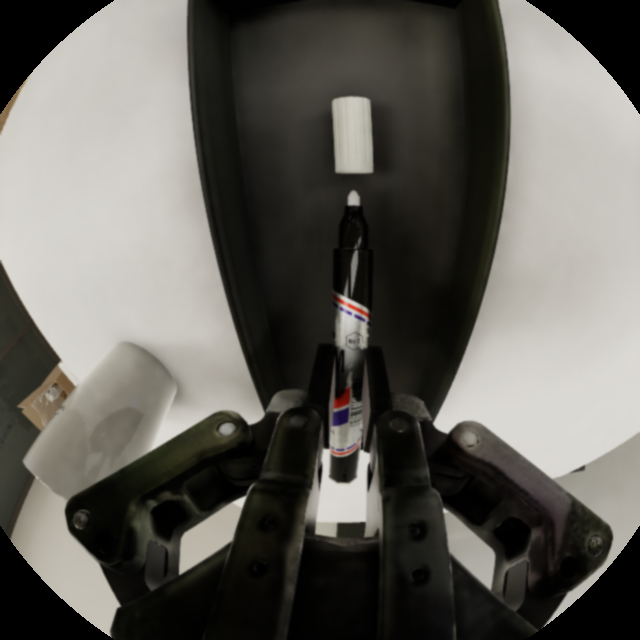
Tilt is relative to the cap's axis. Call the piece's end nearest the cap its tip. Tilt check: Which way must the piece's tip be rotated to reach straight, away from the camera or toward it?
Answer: The tip must be rotated 18° toward the camera.
